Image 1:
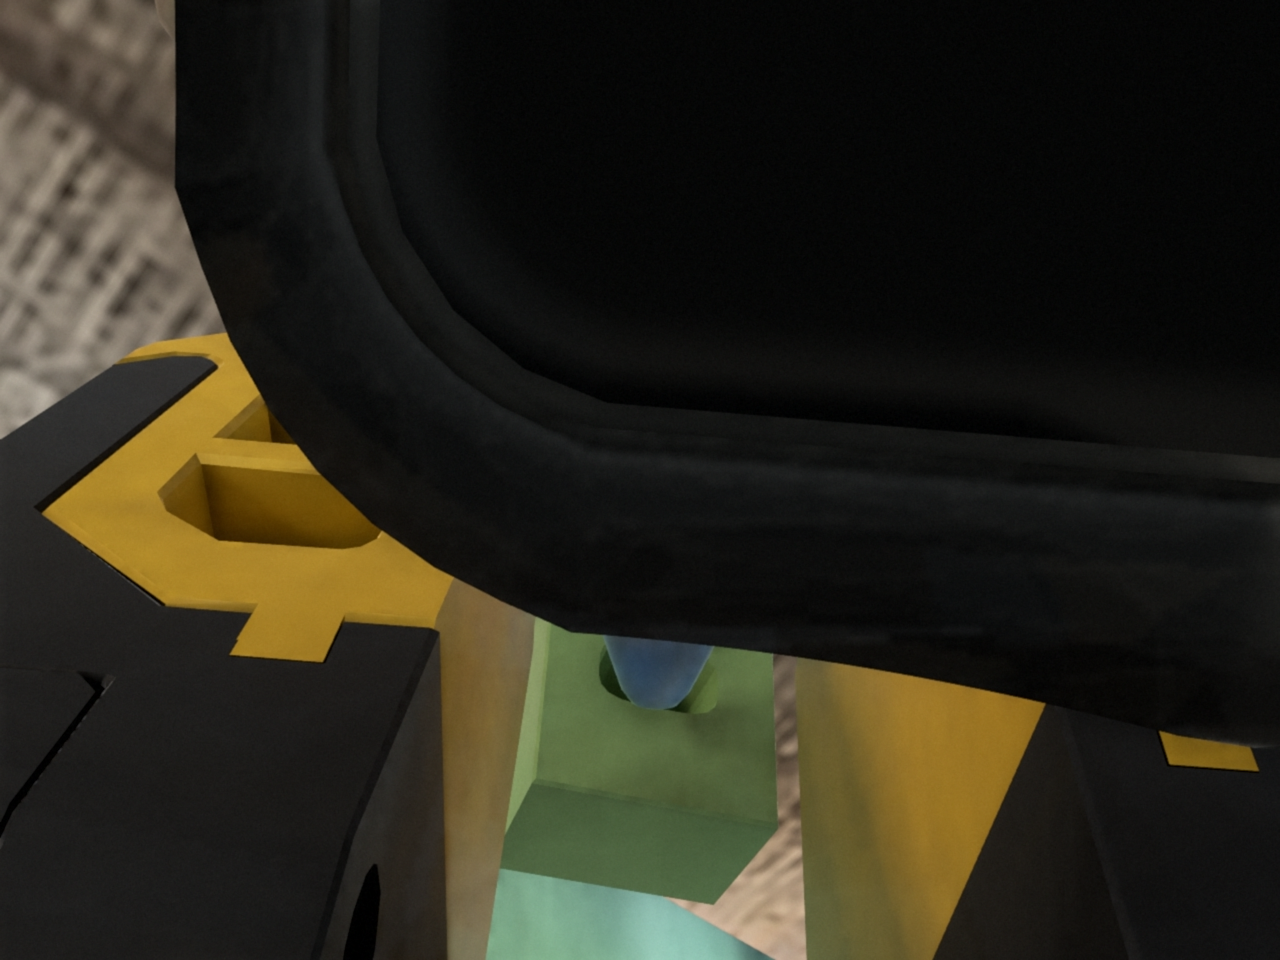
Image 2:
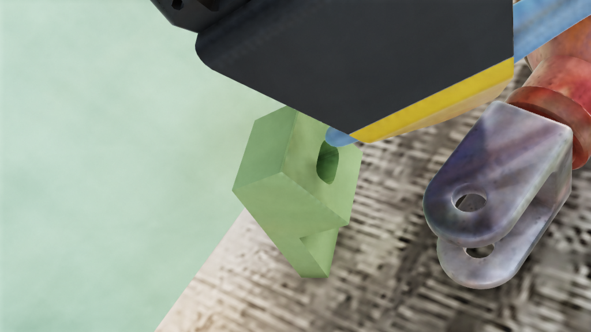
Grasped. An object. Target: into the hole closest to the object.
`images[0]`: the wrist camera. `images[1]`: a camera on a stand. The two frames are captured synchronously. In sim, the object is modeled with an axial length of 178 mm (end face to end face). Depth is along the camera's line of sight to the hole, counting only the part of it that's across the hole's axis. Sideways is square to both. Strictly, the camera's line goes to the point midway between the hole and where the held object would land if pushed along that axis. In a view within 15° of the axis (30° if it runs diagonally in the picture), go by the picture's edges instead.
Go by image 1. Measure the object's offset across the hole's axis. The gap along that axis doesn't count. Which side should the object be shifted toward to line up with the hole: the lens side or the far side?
the far side
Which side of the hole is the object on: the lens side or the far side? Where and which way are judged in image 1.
the lens side
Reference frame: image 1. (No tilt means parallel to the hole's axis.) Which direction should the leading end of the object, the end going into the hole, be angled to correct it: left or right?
left
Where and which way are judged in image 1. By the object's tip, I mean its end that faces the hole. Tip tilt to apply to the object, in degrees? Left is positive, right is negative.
+15°
